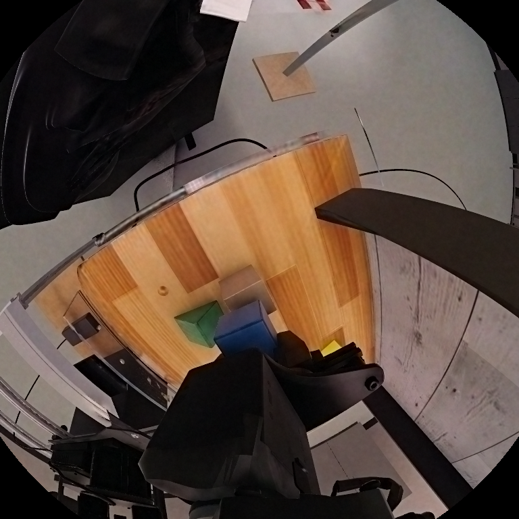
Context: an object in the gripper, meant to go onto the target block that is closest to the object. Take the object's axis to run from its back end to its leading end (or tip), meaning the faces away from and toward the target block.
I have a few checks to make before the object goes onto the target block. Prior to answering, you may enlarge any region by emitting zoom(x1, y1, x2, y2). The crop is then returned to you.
zoom(180, 220, 330, 370)
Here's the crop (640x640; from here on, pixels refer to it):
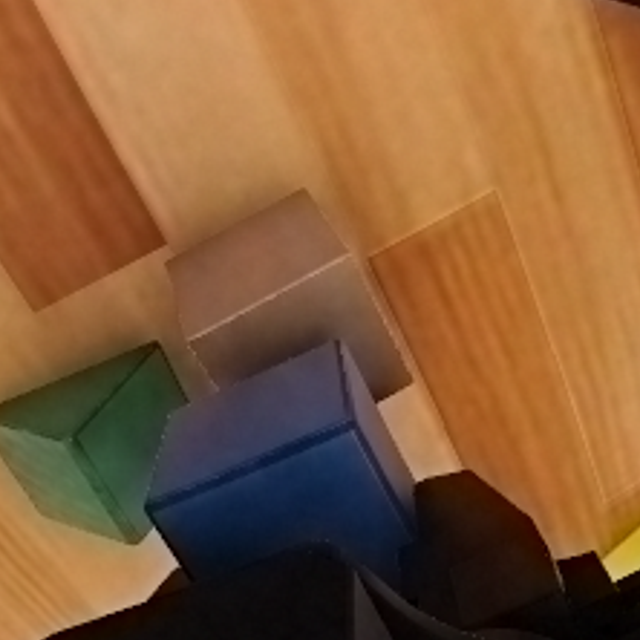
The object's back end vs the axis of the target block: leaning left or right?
left
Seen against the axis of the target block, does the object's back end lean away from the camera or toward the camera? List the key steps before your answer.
Leading end at [339, 529]
10 mm back along its center line: [343, 564]
If it were straight, that would be at [358, 571]
The difference has a component of 11.0 px toward the camera
At about 4.35 px/mm, that's 11.0 / 4.35 = 2.5 mm
Its back end leans asin(2.5 / 10) = 14° that way, so its leading end points away from the camera
Answer: toward
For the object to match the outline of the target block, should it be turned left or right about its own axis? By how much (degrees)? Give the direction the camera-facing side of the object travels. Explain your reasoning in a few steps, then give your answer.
Across its leading end, its midline runs from [258, 561] to [423, 493]
Matched to the target block, that would run from [259, 562] to [422, 492]
So it's rolled about 1° right
Answer: left, 1°
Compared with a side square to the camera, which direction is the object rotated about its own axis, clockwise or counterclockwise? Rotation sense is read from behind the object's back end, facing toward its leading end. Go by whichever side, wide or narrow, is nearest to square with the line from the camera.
counterclockwise
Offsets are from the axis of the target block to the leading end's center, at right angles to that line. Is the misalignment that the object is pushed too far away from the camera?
Yes
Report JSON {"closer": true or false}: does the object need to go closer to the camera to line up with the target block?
{"closer": true}
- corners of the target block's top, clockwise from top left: [182, 342], [352, 250], [419, 384], [267, 467]
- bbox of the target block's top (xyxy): [182, 250, 419, 467]
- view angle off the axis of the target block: 36°
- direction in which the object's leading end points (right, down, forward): [-0.05, -0.17, 0.98]
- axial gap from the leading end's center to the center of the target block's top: 18.3 mm
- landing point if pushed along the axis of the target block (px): [309, 460]
